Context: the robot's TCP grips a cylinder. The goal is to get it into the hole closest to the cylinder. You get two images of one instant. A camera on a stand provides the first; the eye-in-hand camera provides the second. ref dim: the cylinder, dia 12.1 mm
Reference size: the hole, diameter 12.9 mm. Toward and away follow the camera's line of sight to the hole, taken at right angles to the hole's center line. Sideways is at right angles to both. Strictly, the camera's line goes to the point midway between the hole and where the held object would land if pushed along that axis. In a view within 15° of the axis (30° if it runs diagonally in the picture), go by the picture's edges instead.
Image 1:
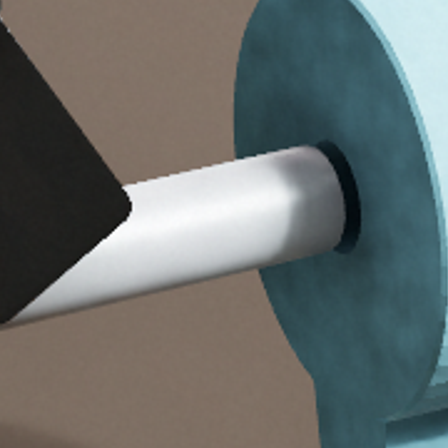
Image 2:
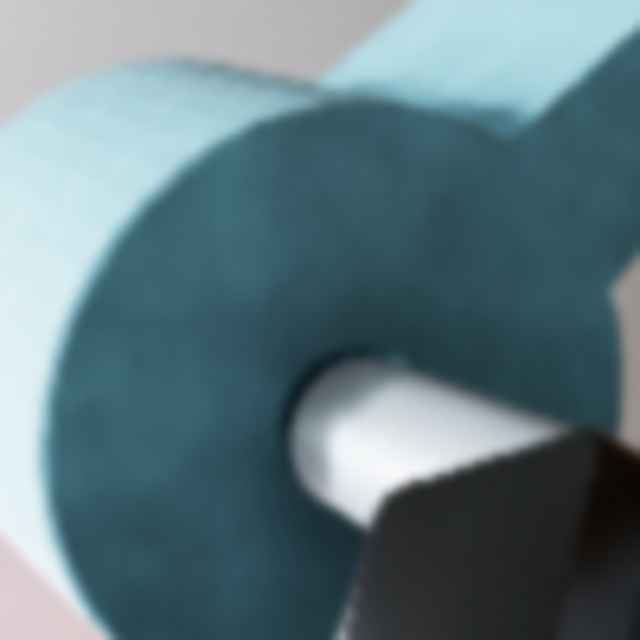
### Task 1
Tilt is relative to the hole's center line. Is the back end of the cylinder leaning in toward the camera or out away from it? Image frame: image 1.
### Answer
toward
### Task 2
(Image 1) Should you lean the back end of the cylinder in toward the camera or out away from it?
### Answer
away
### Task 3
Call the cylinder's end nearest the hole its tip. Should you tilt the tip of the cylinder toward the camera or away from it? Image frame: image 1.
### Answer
toward
